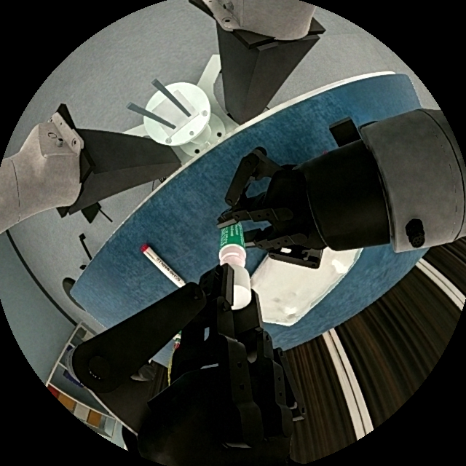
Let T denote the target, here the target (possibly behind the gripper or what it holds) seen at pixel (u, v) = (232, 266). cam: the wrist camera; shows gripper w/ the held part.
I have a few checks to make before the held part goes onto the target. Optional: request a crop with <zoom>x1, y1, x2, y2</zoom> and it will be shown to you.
<zoom>190, 230, 290, 330</zoom>
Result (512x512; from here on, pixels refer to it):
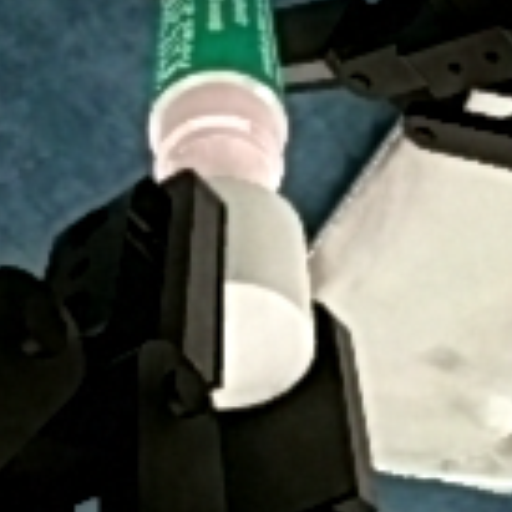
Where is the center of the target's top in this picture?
(219, 184)
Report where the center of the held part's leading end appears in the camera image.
(220, 243)
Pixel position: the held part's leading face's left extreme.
(137, 243)
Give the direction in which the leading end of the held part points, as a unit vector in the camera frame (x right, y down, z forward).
[0.00, -0.40, 0.92]
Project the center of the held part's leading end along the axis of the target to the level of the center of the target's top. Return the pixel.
(219, 194)
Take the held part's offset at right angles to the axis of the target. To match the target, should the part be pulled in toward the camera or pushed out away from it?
Pulled in
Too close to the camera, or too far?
Too far.
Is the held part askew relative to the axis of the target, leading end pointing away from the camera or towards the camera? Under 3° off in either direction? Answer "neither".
neither
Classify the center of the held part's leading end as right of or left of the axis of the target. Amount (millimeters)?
0 mm
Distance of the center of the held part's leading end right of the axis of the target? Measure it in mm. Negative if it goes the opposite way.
0
